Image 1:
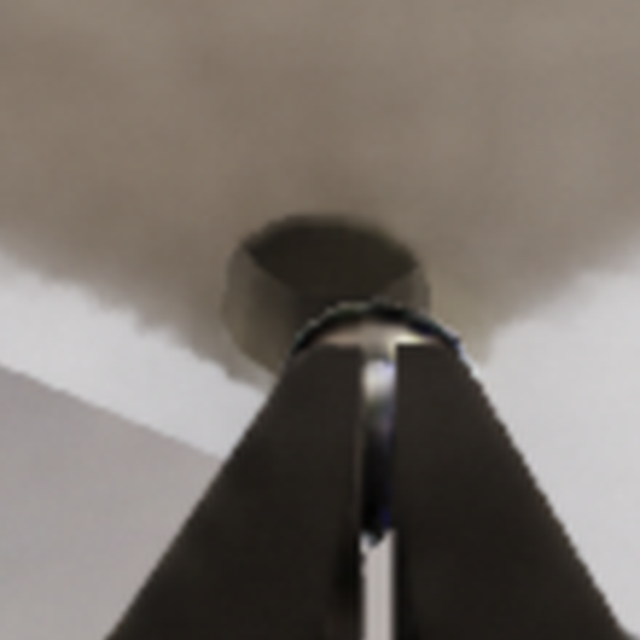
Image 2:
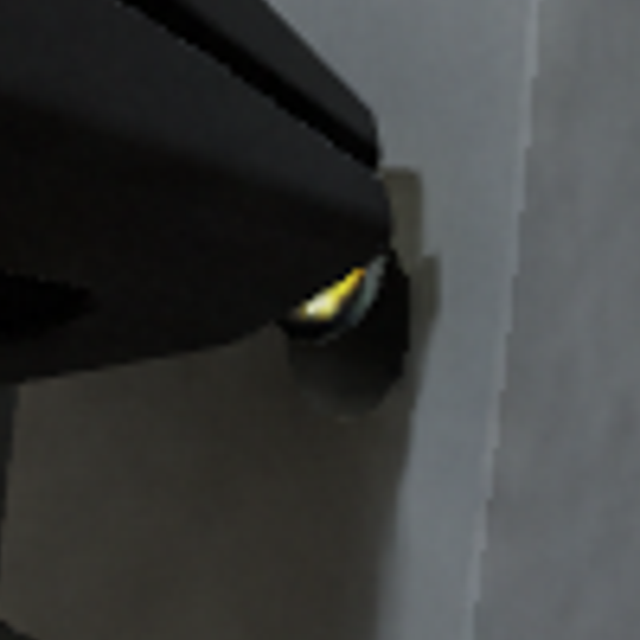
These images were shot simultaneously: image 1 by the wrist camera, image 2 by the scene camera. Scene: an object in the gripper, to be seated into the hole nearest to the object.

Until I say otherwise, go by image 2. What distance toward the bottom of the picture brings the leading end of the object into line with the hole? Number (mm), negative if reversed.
3.9

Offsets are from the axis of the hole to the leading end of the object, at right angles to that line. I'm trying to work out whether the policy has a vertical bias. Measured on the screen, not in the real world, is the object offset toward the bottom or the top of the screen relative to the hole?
Top

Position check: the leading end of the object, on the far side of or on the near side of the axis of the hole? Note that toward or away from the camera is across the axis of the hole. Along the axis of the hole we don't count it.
Near side

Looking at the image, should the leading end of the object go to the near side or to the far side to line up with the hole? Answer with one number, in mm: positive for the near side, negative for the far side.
-1.0

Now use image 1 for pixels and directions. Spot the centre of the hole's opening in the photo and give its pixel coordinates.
(324, 302)

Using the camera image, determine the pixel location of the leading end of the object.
(380, 368)

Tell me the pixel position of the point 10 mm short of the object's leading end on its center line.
(369, 501)

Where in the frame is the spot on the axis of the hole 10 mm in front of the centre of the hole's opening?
(310, 431)

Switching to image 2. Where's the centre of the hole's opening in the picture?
(345, 323)

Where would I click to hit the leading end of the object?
(339, 253)

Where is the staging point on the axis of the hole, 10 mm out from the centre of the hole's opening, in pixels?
(202, 309)

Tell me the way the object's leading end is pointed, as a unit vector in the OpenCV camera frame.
[0.81, 0.16, 0.56]

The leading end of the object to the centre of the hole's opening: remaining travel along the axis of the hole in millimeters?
1.9 mm

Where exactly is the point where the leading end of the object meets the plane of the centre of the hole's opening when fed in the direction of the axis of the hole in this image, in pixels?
(364, 257)

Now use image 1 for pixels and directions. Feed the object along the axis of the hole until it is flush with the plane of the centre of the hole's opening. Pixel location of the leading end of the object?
(382, 345)

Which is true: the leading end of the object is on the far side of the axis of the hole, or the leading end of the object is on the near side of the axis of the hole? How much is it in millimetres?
2.4 mm to the far side

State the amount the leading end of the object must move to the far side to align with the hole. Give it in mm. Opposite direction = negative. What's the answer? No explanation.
-2.4
